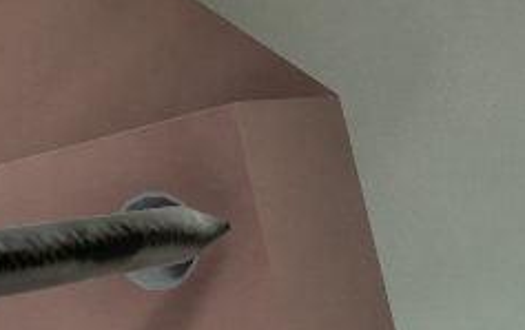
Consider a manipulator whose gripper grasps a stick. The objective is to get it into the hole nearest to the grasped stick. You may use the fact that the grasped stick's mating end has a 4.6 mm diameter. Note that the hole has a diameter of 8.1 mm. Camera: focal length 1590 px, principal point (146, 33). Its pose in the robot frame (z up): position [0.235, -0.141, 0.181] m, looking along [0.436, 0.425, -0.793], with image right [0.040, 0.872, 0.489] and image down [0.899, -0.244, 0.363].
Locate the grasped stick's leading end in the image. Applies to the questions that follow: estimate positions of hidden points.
(225, 226)

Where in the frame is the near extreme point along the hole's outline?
(195, 232)

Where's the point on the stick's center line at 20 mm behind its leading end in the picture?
(107, 245)

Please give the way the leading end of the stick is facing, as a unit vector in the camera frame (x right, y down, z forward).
[0.48, 0.03, 0.88]

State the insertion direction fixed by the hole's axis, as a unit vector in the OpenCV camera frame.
[0.48, 0.01, 0.88]

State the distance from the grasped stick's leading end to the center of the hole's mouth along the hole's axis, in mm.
2.0

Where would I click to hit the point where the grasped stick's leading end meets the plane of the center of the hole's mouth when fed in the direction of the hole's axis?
(235, 224)

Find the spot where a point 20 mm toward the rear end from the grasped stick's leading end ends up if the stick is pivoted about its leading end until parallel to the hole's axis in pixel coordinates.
(108, 251)

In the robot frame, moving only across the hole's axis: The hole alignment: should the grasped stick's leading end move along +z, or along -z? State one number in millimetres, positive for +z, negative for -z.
-5.6

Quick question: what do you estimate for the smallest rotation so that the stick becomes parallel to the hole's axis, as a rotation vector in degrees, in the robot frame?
[0, 1, 1]

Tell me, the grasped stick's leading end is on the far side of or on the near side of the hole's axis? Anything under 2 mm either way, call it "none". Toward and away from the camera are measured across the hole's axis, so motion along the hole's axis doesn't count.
near side

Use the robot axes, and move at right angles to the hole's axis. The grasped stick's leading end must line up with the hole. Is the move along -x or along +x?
+x
